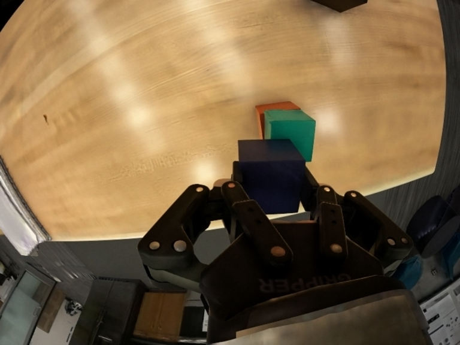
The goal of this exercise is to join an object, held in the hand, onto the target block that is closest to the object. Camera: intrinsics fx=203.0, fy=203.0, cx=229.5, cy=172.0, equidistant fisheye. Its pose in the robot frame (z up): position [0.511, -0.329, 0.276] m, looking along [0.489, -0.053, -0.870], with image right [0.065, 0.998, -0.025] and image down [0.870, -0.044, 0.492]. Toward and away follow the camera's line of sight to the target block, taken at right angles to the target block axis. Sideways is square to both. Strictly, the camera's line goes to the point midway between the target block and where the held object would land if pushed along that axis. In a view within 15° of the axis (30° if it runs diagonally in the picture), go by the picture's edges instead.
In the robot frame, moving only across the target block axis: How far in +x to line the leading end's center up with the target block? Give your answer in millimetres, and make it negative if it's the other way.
-19.7

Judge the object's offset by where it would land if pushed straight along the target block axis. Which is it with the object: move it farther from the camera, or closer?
Move it closer to the camera, 6.2 mm.

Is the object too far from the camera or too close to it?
Too far from the camera, by 6.2 mm.

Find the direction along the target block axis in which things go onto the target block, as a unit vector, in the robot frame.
[0.00, 0.00, -1.00]

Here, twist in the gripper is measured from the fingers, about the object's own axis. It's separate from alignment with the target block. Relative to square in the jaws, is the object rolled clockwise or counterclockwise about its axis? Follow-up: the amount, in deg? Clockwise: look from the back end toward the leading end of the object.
counterclockwise, 6 degrees

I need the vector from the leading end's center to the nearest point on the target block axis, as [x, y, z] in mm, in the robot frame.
[-19.7, 28.0, 0.0]

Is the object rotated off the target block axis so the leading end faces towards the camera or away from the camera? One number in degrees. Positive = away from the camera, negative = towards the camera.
+1

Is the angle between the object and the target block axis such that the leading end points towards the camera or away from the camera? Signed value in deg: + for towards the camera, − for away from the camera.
-1

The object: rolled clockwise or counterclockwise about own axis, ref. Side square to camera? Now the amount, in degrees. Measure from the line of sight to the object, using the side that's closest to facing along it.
clockwise, 16 degrees

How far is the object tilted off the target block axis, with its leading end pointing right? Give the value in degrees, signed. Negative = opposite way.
-1

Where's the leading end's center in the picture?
(263, 162)

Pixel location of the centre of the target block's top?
(292, 142)

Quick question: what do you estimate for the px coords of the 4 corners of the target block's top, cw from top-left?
(269, 120), (316, 120), (311, 162), (268, 164)

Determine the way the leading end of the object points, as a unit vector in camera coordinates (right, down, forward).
[0.02, -0.47, 0.88]

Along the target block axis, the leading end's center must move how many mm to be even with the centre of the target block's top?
1.9 mm

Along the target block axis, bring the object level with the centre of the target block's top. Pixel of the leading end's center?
(263, 161)
